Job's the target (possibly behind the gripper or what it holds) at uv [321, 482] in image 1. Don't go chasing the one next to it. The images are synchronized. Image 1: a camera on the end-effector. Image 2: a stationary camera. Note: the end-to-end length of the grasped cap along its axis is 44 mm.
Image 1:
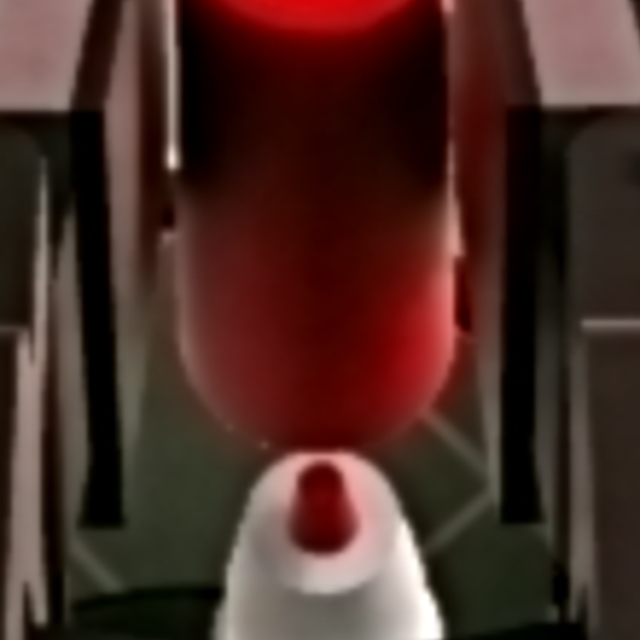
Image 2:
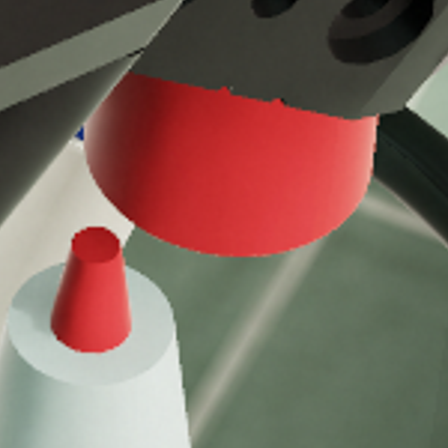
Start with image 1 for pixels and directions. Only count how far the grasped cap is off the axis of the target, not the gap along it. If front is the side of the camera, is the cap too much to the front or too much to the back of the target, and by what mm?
Too much to the back, 8.2 mm.
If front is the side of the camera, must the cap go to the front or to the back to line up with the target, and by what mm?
To the front, 8.2 mm.
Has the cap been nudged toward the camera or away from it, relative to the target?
Away from it
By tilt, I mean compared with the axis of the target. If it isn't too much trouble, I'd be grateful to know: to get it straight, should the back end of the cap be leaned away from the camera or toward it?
Toward
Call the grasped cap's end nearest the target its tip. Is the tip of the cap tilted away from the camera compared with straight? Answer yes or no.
no
